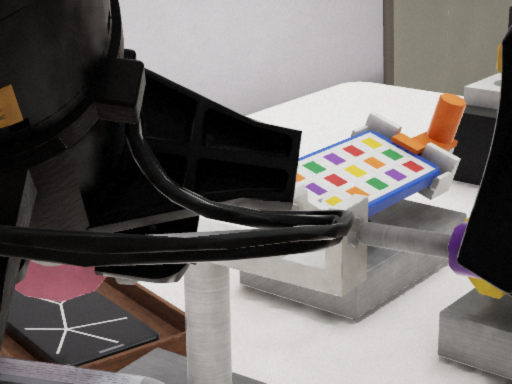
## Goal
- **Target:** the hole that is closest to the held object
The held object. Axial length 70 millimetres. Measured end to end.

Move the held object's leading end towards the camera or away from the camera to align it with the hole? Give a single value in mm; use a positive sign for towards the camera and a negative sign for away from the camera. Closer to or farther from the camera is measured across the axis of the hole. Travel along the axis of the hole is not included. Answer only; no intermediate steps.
0

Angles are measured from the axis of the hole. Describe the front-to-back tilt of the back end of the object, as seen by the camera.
Leaning toward the camera

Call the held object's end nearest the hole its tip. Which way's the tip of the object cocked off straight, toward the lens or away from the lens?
Away

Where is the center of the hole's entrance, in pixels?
(355, 230)

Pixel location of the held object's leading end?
(359, 232)

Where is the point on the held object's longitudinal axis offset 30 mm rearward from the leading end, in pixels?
(437, 244)

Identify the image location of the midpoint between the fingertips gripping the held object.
(498, 278)

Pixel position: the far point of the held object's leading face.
(365, 233)

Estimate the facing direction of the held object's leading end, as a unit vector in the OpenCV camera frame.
[-0.78, -0.11, 0.61]

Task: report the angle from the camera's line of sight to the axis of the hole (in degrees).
63°

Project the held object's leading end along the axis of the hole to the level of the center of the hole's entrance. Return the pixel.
(355, 231)

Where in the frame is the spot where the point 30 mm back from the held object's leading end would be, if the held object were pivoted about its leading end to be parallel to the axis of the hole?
(439, 250)

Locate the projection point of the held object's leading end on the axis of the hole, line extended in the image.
(360, 231)
